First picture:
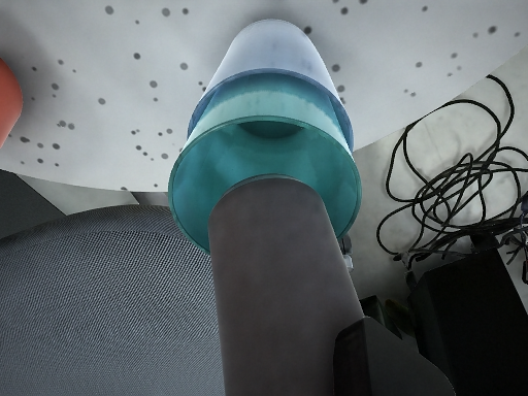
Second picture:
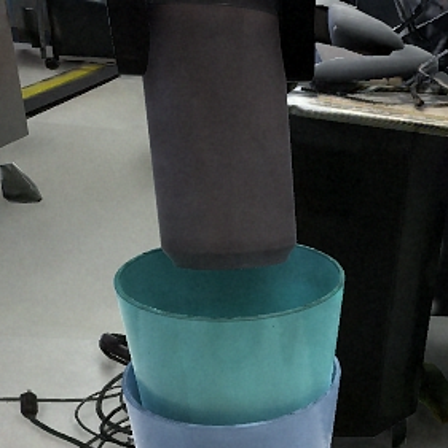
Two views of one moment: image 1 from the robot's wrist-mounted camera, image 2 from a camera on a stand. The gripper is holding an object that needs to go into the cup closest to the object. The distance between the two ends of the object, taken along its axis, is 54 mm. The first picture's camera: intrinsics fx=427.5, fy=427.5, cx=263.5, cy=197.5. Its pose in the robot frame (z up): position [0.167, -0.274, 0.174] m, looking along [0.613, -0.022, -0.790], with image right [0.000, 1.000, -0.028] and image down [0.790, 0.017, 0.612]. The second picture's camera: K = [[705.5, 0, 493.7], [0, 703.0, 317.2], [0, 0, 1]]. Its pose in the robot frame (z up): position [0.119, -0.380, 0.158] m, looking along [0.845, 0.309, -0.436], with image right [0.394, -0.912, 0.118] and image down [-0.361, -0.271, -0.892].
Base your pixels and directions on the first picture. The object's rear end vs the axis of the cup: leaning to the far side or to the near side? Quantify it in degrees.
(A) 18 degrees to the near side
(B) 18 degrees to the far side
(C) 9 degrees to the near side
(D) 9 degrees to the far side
D

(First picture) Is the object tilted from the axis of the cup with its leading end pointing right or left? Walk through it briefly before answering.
Leading end at [264, 209]
30 mm back along its center line: [290, 323]
If it were straight, that would be at [259, 311]
The difference has a component of 31.8 px right
At about 5.27 px/mm, that's 31.8 / 5.27 = 6.0 mm
Its rear end leans asin(6.0 / 30) = 12° that way, so its leading end points left
Final answer: left

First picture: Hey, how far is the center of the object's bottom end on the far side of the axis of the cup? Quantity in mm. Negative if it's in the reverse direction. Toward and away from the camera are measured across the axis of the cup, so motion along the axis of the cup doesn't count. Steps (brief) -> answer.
The first picture: leading end at [264, 209], cup at [264, 202]
The second picture: leading end at [232, 261], cup at [235, 274]
Let g be the gap along the axis, d the offset away from the first picture's camera, and s the offset to the right in the first picture
s ≈ 0.0 mm
In the first picture it looks 1.6 mm out along the axis: 0.62 g + 0.78 d = 1.6
In the second picture it looks 2.8 mm out along the axis: 0.92 g + 0.28 d + 0.28 s = 2.8
Solving: g = 3.2 mm, d = -0.5 mm
Final answer: -0.5
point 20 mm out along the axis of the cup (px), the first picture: [262, 261]
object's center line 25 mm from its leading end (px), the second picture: [222, 145]
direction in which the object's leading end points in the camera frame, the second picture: [0.00, 0.97, 0.23]
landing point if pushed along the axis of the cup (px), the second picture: [233, 274]
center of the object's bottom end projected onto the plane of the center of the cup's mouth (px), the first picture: [264, 201]

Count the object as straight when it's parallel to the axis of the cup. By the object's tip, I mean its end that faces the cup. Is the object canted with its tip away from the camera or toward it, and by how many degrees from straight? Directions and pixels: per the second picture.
Tip toward the camera, 14°

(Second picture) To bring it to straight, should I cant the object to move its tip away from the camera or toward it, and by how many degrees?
Tip away from the camera, 14°
